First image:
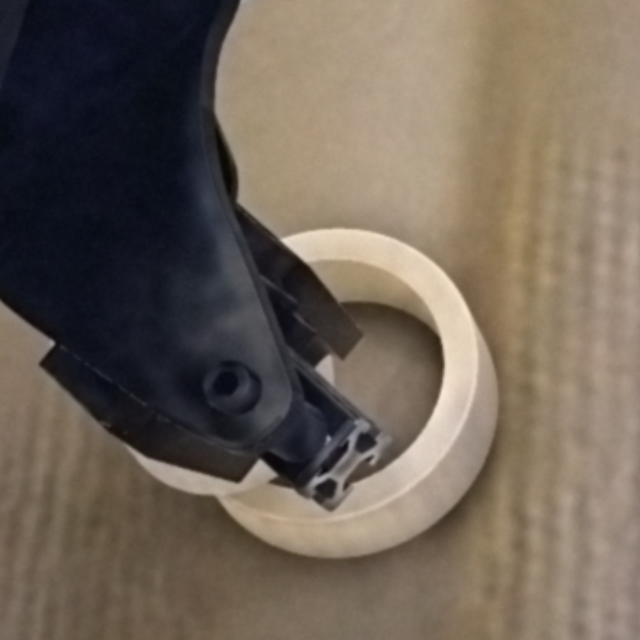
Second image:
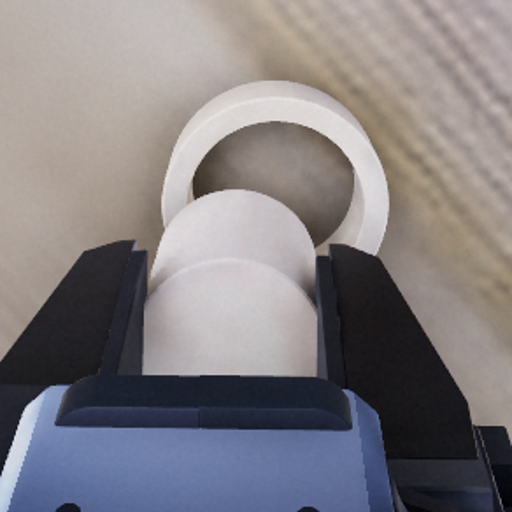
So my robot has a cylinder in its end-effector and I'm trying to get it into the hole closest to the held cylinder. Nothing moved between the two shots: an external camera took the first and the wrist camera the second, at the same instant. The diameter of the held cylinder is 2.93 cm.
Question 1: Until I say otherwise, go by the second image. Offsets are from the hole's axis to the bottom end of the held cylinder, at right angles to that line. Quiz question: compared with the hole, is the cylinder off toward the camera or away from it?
Away from it

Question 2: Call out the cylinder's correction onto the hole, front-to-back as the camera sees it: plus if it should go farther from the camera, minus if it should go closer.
-10.3 mm

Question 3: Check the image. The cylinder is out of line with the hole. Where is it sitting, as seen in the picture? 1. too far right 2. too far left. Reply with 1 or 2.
2

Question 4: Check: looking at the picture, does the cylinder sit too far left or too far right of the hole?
Too far left

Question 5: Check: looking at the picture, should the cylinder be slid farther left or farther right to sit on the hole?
Farther right
